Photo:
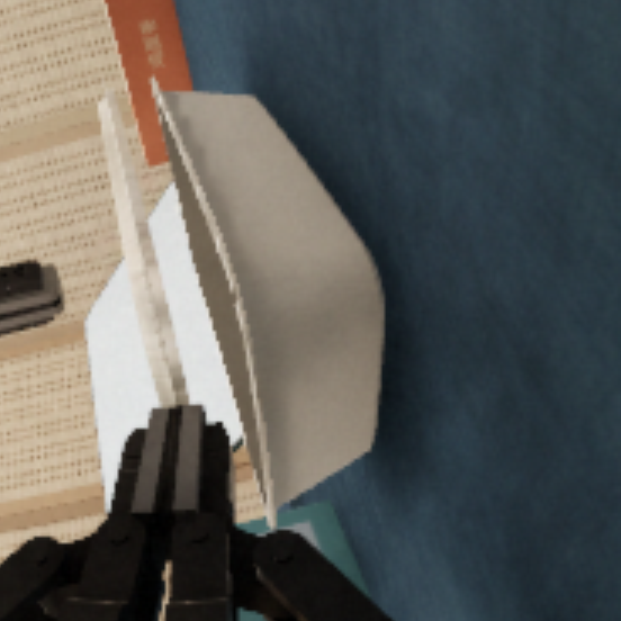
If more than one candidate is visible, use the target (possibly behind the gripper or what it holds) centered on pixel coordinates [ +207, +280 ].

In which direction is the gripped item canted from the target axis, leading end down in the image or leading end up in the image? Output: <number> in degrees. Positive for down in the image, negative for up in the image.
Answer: 1
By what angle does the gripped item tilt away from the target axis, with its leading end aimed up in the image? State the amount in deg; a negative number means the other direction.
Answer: -1
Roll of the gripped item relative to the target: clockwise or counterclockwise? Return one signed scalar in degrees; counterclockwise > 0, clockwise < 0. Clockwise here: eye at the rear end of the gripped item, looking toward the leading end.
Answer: 1
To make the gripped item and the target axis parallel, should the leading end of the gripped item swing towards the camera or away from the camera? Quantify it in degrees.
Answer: towards, 1°
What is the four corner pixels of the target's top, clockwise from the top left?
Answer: (145, 61), (244, 305), (275, 556), (193, 270)
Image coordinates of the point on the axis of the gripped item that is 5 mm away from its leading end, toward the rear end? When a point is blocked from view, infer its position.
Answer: (149, 289)
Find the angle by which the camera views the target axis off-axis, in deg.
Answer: 87°
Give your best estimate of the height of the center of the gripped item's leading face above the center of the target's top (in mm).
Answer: 18.8 mm
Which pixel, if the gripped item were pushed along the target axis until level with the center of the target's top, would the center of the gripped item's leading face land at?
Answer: (206, 276)
